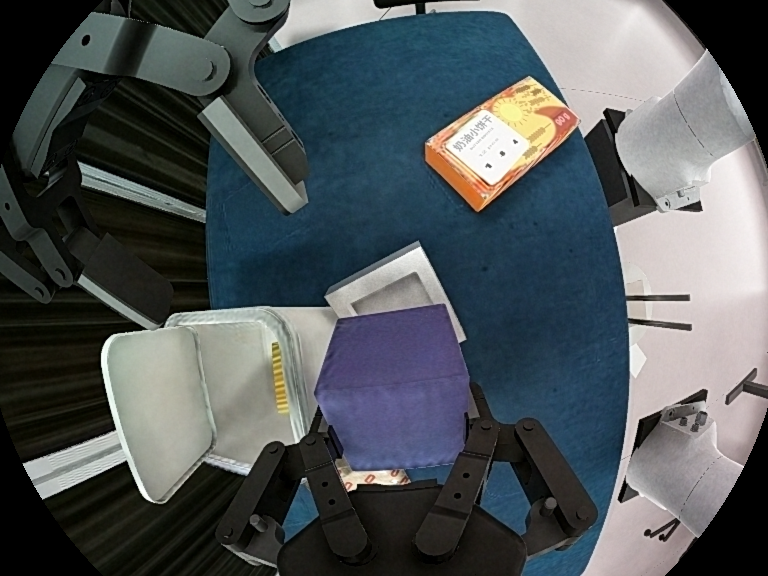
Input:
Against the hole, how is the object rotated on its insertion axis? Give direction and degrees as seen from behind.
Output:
Clockwise 19.2°
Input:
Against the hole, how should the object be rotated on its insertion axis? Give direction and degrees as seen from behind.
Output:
Anticlockwise 19.2°
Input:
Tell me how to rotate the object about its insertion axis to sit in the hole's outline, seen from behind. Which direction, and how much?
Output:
Counterclockwise, 19.2 degrees
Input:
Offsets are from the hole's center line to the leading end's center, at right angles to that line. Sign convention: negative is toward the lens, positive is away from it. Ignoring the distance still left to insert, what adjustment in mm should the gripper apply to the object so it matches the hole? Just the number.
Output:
12
